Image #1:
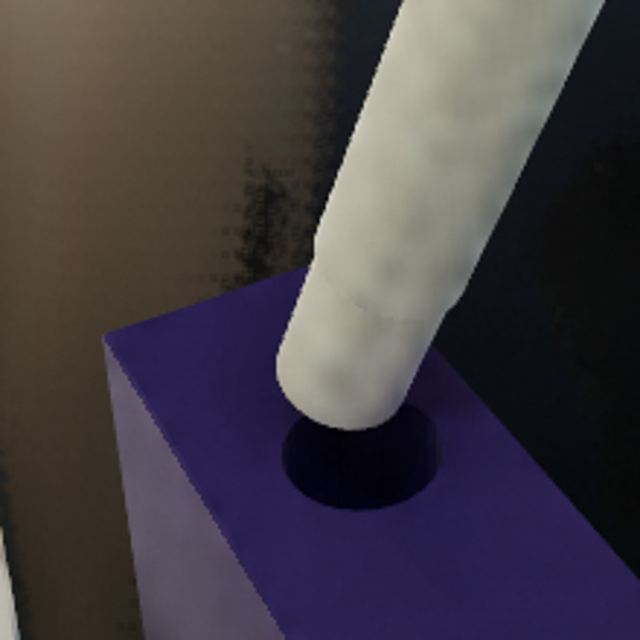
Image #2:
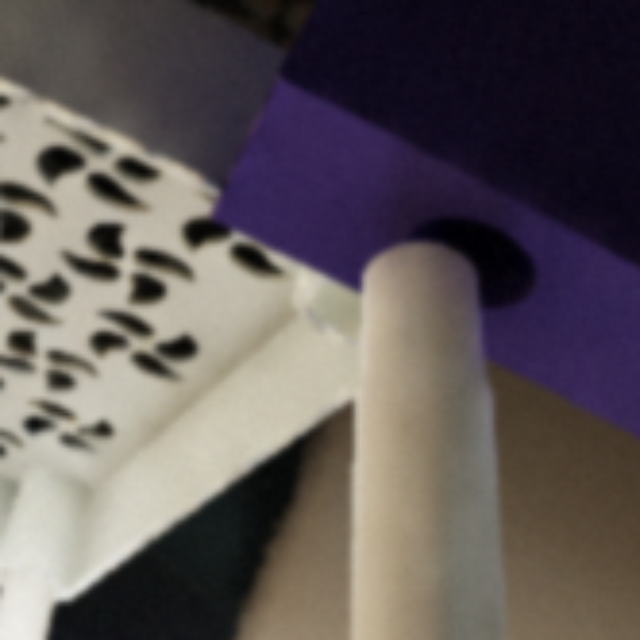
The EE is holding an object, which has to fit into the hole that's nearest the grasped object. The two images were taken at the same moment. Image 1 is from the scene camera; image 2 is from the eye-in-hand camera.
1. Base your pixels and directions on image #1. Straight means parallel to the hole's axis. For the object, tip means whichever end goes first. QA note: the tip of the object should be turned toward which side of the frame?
Right
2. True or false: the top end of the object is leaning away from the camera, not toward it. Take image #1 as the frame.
False
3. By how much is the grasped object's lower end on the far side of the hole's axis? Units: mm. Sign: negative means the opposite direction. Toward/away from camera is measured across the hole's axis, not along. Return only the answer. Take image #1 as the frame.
+4.4
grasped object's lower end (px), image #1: [338, 381]
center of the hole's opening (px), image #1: [362, 450]
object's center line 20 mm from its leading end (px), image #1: [399, 239]
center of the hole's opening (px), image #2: [470, 264]
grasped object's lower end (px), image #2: [420, 276]
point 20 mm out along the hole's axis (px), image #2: [418, 403]
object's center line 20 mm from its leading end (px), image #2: [423, 418]
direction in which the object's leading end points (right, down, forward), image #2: [-0.02, -0.86, 0.52]
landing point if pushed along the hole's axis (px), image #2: [432, 244]
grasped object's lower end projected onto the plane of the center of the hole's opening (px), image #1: [339, 419]
